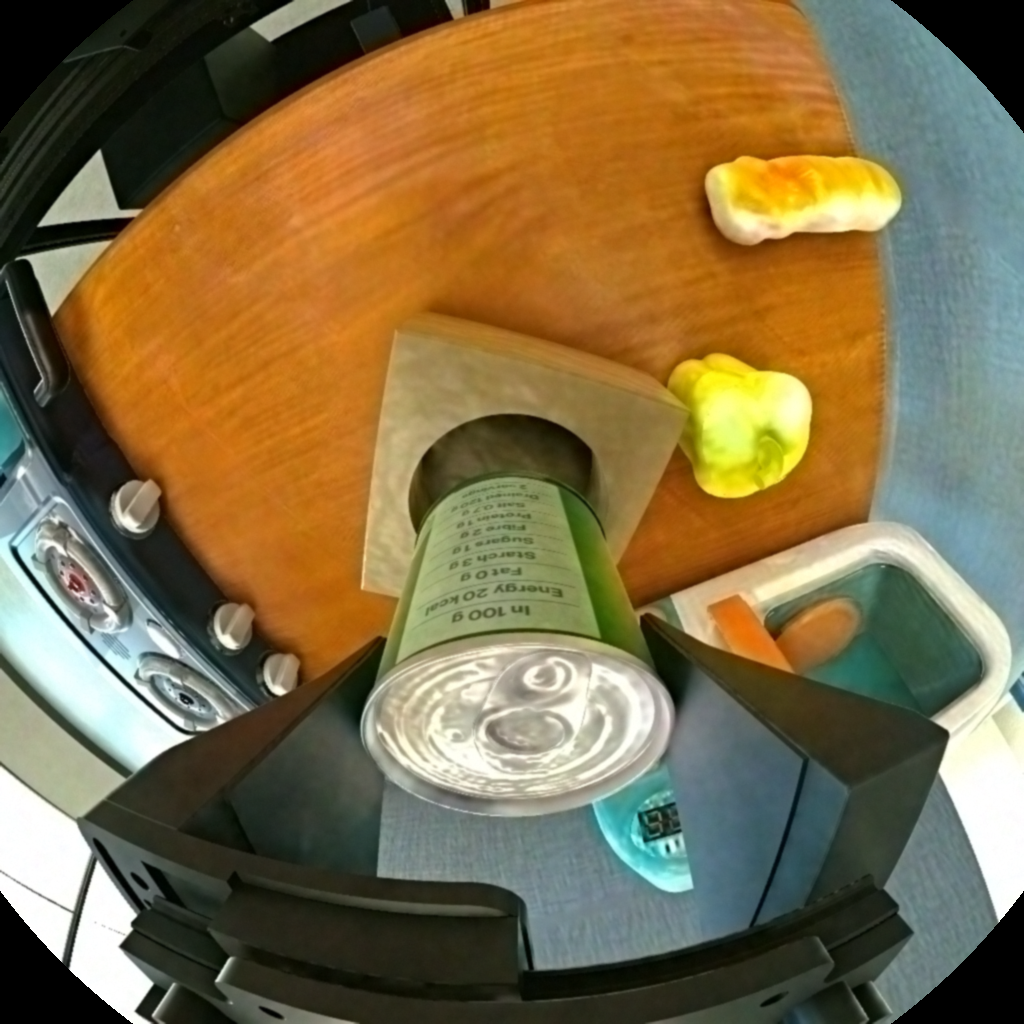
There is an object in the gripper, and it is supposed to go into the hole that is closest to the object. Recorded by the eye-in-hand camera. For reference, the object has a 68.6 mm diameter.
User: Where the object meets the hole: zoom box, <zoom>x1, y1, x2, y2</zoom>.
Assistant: <zoom>230, 240, 860, 870</zoom>
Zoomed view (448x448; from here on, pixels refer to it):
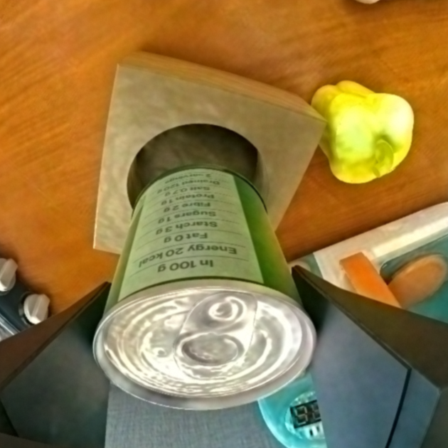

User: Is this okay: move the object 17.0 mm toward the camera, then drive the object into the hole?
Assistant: No. Tilt the object's tail end 7 degrees away from the camera, pivoting on its leading end. Then make that move, and slide it straight in.

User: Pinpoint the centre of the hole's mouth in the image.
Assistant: (198, 191)

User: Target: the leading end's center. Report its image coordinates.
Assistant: (199, 227)

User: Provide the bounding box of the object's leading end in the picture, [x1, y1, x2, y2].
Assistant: [131, 162, 266, 278]

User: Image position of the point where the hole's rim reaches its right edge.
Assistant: (269, 188)

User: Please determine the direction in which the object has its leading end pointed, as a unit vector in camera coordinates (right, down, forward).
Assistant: [-0.02, -0.44, 0.90]

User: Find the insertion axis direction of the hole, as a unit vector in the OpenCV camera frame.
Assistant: [-0.03, -0.54, 0.84]

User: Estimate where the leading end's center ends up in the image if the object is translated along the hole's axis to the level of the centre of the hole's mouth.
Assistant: (199, 219)

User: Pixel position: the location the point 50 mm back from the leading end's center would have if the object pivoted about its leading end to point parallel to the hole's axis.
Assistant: (203, 308)
